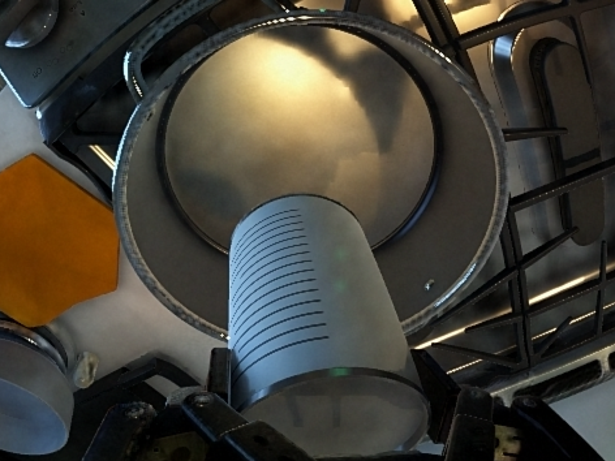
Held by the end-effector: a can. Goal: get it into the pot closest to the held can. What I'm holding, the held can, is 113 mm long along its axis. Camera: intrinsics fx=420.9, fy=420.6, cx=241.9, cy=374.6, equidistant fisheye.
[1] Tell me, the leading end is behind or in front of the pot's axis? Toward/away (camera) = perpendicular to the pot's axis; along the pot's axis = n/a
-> Behind
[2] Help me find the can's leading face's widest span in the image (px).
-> 138
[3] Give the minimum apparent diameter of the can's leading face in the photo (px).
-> 112
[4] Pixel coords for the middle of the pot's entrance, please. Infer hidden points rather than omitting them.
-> (321, 222)
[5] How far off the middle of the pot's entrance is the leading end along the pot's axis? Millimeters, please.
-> 8.8 mm
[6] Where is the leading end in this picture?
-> (298, 253)
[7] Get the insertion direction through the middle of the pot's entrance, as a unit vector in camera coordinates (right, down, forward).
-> [0.01, -0.79, 0.62]
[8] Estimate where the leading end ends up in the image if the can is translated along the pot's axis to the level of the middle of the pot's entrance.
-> (296, 244)
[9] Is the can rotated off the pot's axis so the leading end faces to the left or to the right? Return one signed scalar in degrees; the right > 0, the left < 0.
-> -1
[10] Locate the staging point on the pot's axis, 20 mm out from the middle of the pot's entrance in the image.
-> (327, 243)
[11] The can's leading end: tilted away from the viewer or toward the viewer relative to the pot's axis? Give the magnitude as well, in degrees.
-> 1° away
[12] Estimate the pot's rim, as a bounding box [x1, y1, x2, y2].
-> [122, 21, 502, 352]
